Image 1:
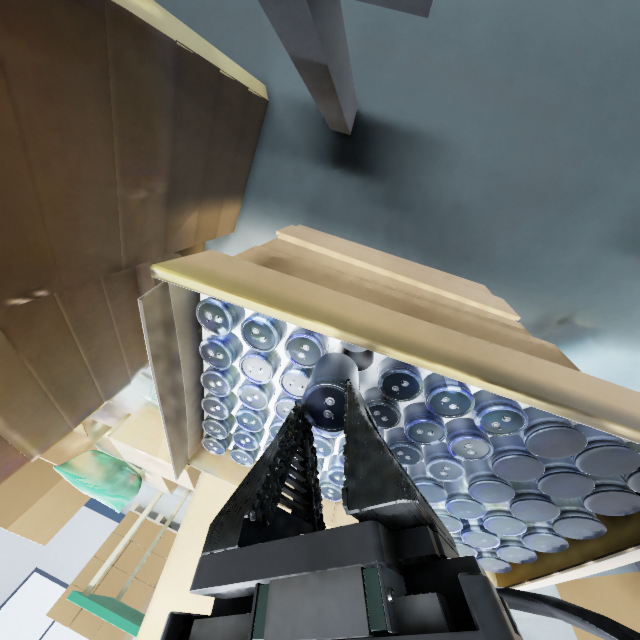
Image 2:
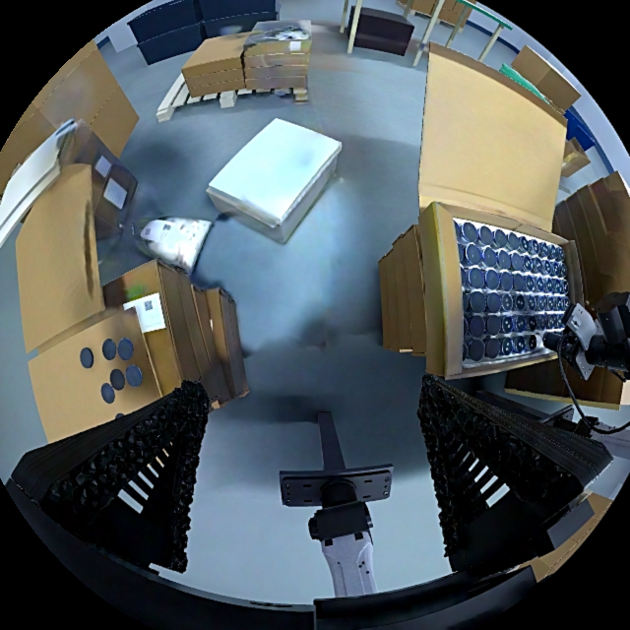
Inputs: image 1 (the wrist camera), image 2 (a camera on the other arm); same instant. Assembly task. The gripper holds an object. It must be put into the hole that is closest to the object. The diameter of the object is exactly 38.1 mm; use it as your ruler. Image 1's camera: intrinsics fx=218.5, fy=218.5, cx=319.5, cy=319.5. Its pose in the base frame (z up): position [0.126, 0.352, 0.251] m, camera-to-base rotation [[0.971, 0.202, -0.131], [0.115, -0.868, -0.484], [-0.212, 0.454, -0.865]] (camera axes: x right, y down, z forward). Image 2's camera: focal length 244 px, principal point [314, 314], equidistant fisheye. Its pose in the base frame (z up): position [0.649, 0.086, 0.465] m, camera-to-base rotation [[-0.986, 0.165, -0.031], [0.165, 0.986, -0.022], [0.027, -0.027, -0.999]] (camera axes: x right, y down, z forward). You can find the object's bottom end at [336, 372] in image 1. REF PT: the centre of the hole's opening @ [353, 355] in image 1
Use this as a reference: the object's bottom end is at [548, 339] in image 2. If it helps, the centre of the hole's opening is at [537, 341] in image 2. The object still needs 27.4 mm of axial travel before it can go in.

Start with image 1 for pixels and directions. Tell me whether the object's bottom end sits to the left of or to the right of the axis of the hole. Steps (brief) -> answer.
Leading end at [336, 372], hole at [353, 355]
Gap along the axis ≈ 27.4 mm
Pushed straight in, it lands at [340, 353]
Its miss has a component of 13.6 px to the left
Scale that way ≈ 1.03 px/mm
Offset = 13.6 / 1.03 = 13.2 mm
=> Left

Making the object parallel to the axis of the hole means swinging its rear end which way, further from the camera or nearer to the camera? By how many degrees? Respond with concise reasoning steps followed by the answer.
Leading end at [336, 372]
50 mm back along its center line: [328, 408]
If it were straight, that would be at [325, 421]
The difference has a component of 11.1 px nearer to the camera
At about 1.01 px/mm, that's 11.1 / 1.01 = 11.0 mm
Its rear end leans asin(11.0 / 50) = 13° that way, so its leading end points further from the camera
=> 13° further

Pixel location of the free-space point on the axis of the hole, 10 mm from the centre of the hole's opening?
[352, 362]

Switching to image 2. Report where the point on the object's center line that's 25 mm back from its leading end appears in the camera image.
[555, 342]

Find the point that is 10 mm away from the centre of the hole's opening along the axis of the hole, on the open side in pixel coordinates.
[540, 341]

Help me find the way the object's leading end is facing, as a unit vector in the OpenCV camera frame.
[-0.05, -0.19, 0.98]

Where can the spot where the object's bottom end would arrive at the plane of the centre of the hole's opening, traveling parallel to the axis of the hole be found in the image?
[539, 339]
